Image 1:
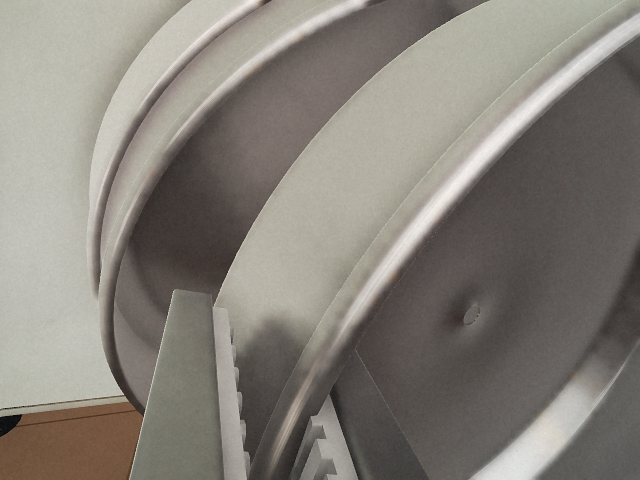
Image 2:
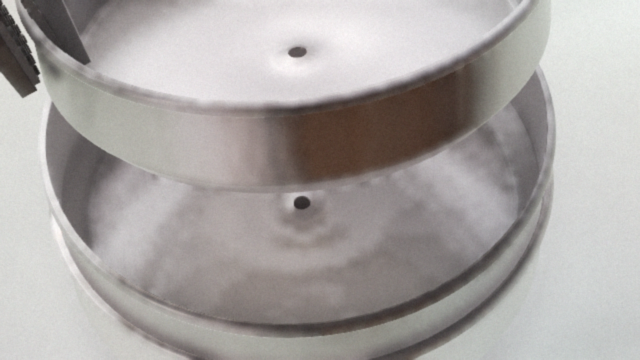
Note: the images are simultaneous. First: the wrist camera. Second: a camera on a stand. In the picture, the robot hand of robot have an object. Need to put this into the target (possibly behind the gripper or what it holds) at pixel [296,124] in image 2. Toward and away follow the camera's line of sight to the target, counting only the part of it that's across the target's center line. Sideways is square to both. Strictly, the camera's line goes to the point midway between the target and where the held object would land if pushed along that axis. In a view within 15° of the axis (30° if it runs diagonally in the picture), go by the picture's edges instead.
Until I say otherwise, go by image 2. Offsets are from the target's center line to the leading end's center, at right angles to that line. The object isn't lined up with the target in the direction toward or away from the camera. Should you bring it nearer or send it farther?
Nearer

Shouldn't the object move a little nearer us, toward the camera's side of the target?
Yes

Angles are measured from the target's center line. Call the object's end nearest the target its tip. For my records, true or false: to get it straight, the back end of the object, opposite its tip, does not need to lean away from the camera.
True

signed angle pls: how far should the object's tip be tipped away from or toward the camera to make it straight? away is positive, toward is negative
+11°

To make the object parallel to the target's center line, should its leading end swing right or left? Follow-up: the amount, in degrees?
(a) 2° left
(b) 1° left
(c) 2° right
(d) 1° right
a

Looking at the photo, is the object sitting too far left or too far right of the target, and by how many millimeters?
Too far right, 2.1 mm

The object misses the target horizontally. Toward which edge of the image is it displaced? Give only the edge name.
right

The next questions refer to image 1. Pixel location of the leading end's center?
(466, 311)

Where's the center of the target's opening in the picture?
(398, 276)

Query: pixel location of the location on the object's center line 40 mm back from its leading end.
(616, 418)

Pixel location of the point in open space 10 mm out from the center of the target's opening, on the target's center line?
(418, 299)

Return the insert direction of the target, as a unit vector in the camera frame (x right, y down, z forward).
[-0.43, -0.57, 0.70]

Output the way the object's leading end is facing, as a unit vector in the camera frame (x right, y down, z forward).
[-0.50, -0.41, 0.76]

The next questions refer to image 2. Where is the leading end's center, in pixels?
(297, 57)

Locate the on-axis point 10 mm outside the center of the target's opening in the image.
(294, 101)

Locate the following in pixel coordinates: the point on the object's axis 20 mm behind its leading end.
(291, 1)

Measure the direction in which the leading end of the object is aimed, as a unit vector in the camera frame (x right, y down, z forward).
[0.09, 0.78, 0.62]

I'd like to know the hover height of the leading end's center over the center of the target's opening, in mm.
21.8 mm

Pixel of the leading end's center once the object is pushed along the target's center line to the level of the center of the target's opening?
(301, 107)

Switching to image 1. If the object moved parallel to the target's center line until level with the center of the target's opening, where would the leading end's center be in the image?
(418, 259)

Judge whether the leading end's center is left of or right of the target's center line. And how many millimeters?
Right, 7.1 mm

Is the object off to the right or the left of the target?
It's off to the right.
